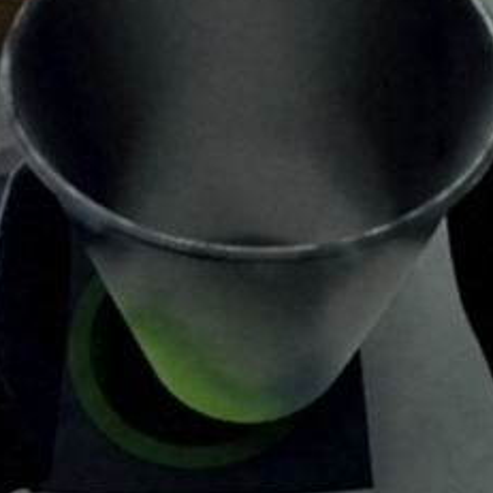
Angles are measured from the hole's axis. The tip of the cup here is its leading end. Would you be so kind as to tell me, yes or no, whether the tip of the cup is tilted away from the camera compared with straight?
No
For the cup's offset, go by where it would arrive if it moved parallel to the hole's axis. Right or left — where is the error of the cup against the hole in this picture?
Right
